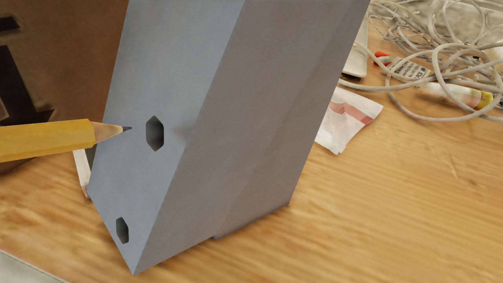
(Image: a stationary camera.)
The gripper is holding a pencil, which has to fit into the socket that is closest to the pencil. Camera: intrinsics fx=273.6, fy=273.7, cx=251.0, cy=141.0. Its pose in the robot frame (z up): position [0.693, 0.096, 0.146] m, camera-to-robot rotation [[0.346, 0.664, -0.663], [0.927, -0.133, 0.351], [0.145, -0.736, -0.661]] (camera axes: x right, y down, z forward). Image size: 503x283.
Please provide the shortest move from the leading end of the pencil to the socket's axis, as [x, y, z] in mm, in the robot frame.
[0.4, -0.9, -2.8]
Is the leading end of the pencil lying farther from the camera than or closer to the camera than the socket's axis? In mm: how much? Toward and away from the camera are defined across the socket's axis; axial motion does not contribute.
Closer, 2 mm
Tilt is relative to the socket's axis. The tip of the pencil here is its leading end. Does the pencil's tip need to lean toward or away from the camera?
It needs to lean away from the camera.
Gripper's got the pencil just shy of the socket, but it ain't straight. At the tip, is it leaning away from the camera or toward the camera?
Toward
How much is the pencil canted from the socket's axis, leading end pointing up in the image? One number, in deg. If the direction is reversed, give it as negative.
3
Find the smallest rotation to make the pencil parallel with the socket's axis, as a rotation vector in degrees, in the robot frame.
[-4, -2, 0]
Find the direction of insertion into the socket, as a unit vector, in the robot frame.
[-0.36, 0.87, -0.34]
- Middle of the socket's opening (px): (154, 133)
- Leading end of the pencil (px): (131, 127)
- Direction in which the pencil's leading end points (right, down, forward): [0.66, -0.16, 0.74]
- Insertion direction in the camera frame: [0.63, -0.10, 0.77]
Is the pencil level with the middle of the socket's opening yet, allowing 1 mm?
No
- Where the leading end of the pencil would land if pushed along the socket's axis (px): (156, 126)
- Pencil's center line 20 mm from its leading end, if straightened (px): (54, 132)
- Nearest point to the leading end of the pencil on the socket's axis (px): (129, 135)
